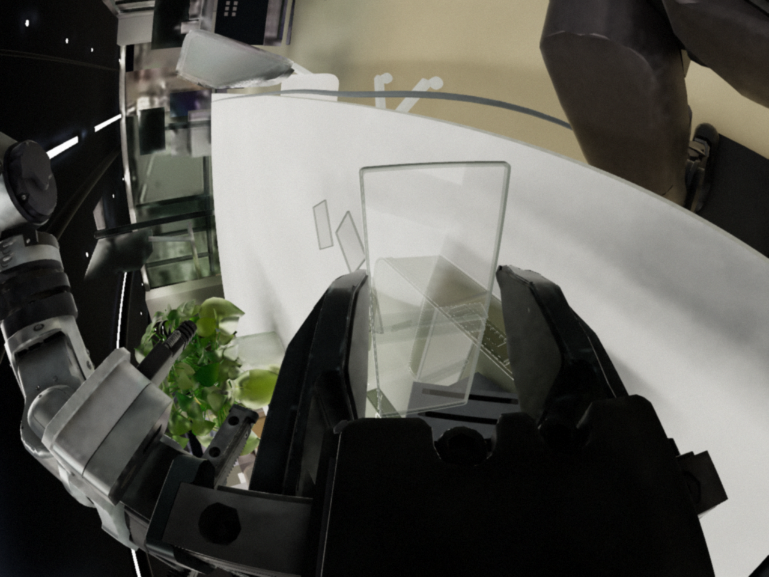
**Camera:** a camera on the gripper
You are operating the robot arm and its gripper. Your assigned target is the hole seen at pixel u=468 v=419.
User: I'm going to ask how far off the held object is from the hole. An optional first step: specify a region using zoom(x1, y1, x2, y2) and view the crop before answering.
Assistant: zoom(240, 160, 630, 550)
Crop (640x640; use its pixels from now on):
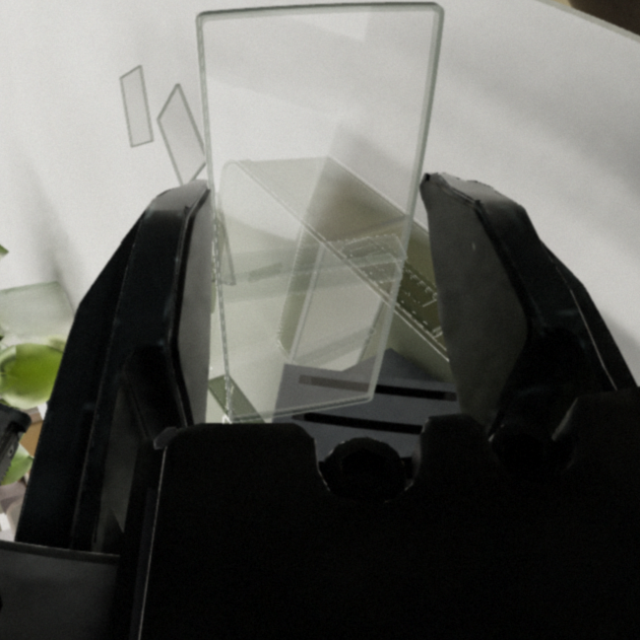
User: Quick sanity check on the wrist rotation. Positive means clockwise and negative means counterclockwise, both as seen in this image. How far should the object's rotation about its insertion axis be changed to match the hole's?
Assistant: 20°
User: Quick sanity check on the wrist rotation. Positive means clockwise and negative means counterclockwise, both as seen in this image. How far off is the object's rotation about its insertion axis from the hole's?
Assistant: -20°
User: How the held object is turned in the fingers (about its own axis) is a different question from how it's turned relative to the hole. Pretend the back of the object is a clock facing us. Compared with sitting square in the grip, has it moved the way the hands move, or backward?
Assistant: It has moved backward, 10°.
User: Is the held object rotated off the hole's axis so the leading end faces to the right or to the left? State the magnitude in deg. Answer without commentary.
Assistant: 0 degrees
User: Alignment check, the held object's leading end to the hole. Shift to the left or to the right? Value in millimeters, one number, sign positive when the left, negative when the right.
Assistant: -21.2
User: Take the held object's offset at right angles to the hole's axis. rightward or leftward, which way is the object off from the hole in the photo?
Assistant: leftward
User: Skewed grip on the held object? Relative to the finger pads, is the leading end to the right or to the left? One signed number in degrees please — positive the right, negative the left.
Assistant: 0
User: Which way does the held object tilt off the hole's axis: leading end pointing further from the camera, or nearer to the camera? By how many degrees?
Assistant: nearer, 1 degree
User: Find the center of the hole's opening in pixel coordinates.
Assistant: x=375, y=425
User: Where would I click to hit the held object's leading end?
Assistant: x=301, y=410
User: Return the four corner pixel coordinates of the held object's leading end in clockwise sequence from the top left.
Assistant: x=228, y=417, x=370, y=395, x=372, y=401, x=229, y=424
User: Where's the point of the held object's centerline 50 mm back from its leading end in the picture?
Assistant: x=312, y=283
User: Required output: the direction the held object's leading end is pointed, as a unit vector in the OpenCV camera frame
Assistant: [0.04, 0.79, 0.61]
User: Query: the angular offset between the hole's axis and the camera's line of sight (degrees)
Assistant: 31 degrees
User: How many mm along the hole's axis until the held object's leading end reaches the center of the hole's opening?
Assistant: 5.0 mm
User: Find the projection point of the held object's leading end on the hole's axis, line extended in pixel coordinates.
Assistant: x=378, y=416
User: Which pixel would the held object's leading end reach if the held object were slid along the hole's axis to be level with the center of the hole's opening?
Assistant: x=300, y=419
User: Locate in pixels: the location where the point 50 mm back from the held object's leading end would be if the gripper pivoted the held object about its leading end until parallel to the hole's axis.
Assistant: x=312, y=288
